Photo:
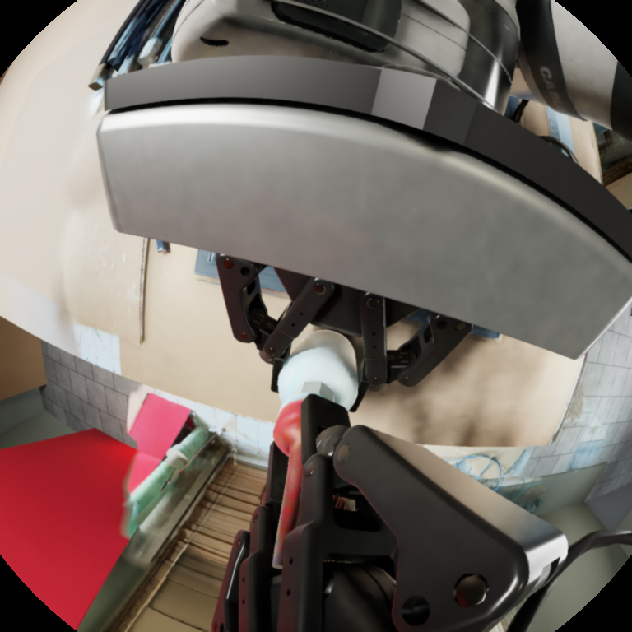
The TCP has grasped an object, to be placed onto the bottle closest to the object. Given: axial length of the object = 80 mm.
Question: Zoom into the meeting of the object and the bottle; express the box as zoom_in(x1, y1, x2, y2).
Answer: zoom_in(130, 320, 400, 590)
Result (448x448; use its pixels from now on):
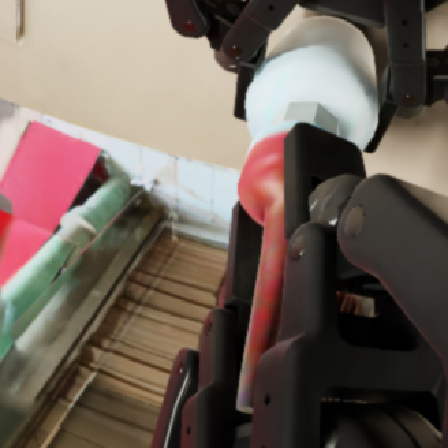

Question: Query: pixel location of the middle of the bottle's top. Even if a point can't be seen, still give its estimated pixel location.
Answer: (301, 153)

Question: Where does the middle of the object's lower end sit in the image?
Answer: (296, 160)

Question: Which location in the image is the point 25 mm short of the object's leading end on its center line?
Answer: (286, 217)

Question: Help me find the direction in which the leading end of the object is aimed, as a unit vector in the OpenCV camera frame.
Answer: [0.09, -0.30, 0.95]

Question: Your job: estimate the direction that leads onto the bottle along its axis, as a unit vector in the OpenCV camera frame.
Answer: [0.09, -0.16, 0.98]

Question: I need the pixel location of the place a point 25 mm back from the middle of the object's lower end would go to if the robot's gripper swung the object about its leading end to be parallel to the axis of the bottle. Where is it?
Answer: (285, 207)

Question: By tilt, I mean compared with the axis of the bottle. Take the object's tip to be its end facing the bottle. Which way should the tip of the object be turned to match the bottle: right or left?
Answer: Right

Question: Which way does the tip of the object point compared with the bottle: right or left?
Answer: Left

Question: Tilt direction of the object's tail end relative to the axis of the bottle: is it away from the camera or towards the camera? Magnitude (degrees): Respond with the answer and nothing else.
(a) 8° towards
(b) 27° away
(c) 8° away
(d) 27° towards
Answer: c

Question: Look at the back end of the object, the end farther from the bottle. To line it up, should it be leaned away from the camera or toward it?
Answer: Toward it

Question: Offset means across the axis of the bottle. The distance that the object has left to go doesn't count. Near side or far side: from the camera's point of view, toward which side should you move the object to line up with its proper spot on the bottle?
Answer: Far side

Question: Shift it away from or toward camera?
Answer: Away

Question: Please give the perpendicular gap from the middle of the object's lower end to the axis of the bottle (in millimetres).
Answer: 2.2
